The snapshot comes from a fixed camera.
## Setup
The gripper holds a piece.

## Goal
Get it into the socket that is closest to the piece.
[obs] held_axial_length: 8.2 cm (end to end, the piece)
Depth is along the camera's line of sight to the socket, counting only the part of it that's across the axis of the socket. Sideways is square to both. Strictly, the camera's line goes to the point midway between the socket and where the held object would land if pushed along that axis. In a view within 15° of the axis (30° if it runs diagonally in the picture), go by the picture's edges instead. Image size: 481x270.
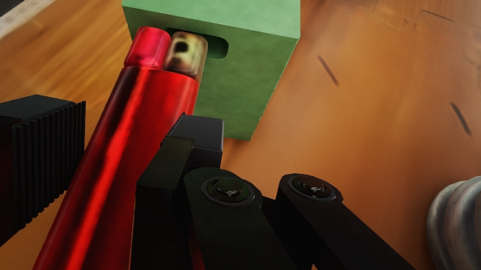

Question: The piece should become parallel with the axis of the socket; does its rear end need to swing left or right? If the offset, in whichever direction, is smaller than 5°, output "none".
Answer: none

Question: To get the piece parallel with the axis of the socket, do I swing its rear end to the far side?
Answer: Yes

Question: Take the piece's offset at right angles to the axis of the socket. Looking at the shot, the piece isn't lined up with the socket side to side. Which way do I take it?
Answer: Right

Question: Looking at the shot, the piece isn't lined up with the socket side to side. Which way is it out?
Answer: Left

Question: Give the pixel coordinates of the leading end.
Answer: (174, 40)

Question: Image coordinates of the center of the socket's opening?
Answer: (194, 44)

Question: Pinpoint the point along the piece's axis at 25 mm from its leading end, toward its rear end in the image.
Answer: (152, 105)

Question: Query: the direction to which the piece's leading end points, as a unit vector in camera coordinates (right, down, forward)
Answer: [0.09, -0.82, 0.57]

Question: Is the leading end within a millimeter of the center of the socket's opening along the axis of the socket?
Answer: Yes

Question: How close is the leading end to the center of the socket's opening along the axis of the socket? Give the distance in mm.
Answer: 1.0 mm
